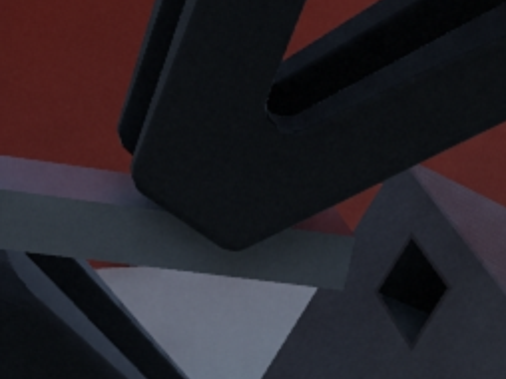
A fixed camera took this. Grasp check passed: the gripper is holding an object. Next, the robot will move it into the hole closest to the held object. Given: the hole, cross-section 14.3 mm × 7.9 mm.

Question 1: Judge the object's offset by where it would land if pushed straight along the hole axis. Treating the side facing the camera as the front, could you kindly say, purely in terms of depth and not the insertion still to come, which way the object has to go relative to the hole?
Toward the back
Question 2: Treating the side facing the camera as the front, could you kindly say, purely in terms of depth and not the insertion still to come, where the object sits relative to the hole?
In front of it
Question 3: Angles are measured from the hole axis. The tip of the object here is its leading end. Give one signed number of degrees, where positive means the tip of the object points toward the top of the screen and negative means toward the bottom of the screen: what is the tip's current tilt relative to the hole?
16.3
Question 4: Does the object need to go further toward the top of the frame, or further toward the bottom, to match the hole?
Further toward the bottom
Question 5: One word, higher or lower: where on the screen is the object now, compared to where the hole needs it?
higher
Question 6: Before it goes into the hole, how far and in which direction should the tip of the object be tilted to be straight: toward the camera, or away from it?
8.8° away from the camera
